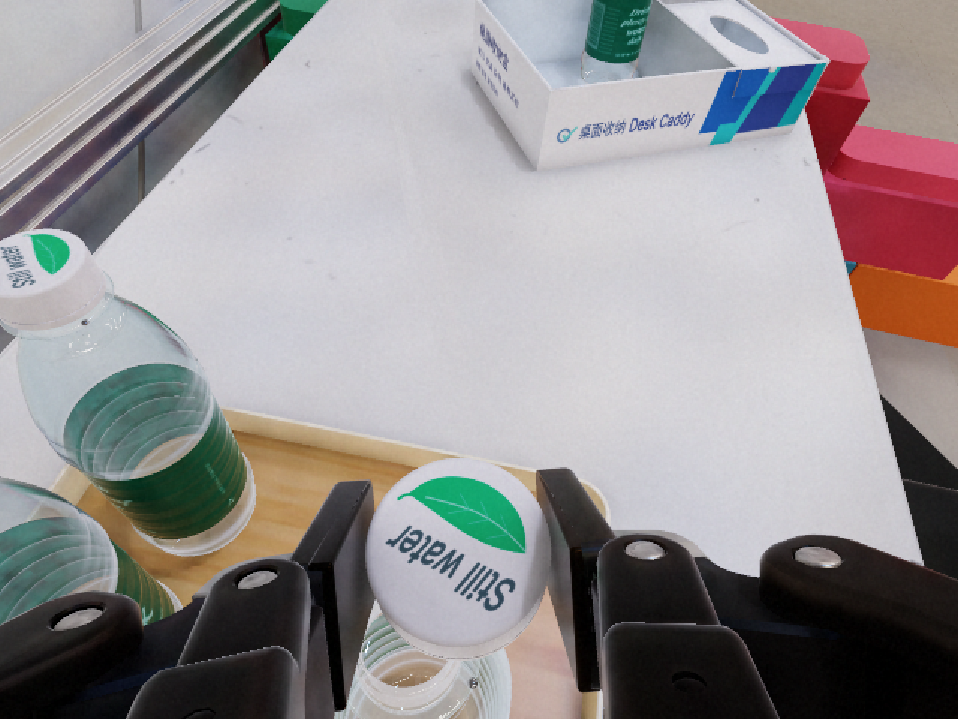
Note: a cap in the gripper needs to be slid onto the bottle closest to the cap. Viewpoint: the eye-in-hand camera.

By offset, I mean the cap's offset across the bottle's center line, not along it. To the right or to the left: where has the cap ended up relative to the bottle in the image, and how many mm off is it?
To the right, 10.6 mm

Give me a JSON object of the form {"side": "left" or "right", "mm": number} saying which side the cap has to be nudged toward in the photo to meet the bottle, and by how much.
{"side": "left", "mm": 10.6}

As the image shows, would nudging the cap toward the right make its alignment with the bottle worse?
Yes

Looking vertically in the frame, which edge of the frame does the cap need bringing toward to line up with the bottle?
The bottom edge

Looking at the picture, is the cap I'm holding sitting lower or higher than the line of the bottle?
higher

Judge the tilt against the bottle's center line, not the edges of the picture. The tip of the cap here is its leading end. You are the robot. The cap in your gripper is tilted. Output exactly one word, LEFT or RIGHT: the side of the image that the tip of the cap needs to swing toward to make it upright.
LEFT

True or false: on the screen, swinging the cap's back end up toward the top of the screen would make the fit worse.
False

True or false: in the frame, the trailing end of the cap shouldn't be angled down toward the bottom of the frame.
True

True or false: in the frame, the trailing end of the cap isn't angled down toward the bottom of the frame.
False
